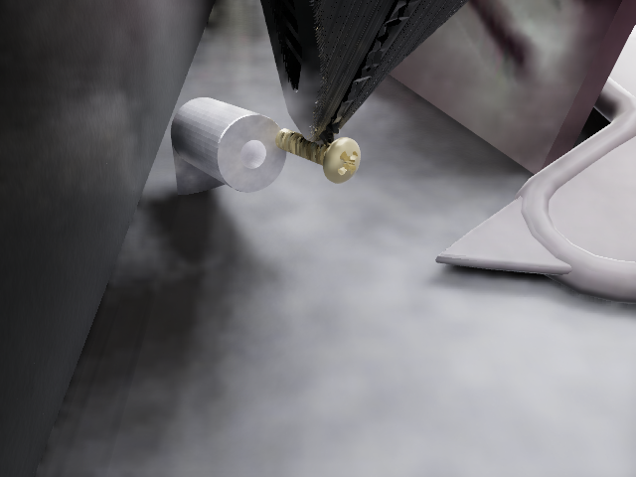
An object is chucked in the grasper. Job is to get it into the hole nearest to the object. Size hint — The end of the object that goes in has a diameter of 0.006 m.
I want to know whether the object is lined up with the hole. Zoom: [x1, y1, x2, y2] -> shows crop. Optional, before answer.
[180, 60, 350, 230]
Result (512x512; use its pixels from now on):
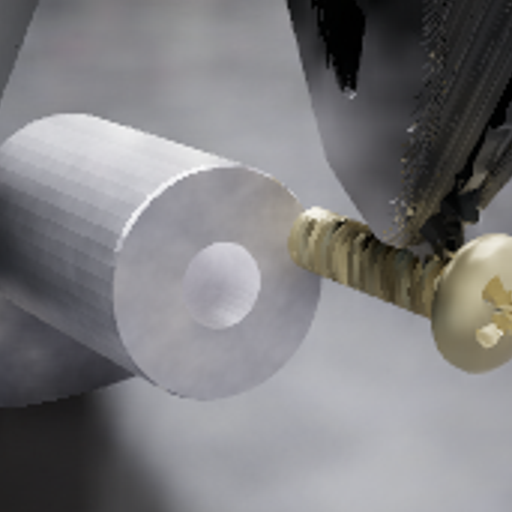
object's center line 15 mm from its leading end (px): (413, 276)
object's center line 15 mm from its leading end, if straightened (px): (401, 271)
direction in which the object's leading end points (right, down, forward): [-0.64, -0.35, 0.69]
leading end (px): (313, 239)
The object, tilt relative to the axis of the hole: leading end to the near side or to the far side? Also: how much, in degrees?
6° to the near side
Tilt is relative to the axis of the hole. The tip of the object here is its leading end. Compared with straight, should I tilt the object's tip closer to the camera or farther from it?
Farther from the camera.
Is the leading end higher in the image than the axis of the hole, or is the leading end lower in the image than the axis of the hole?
higher
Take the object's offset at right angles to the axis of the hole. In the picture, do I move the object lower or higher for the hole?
Move it lower in the picture.
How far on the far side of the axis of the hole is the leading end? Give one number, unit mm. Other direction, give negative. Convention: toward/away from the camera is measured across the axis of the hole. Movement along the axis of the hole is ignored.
7.3
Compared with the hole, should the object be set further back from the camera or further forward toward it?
Further forward
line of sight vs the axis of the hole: 31°
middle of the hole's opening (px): (221, 285)
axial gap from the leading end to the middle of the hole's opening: 0.4 mm
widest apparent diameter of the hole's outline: 88 px
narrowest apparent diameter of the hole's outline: 75 px
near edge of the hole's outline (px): (185, 271)
